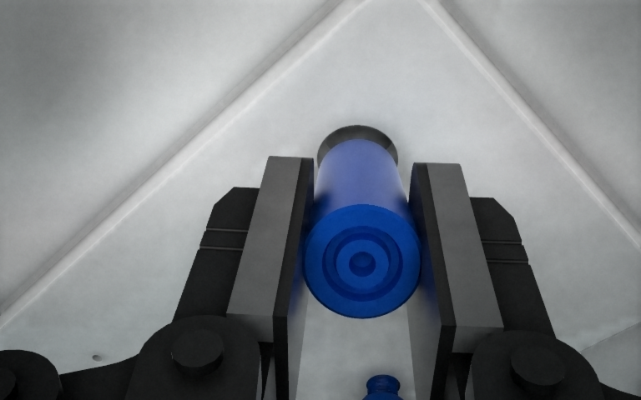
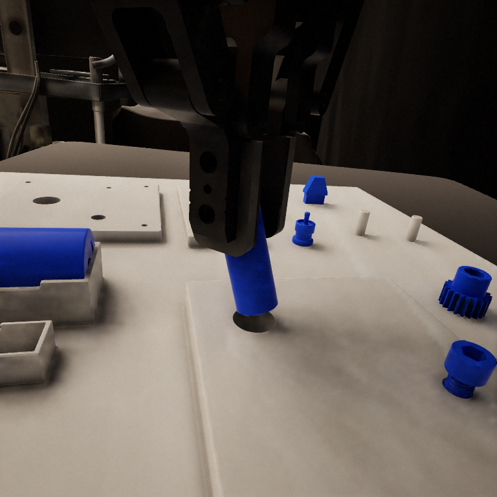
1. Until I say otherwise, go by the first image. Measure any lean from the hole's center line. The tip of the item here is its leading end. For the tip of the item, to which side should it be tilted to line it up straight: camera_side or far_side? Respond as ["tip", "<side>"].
["tip", "camera_side"]
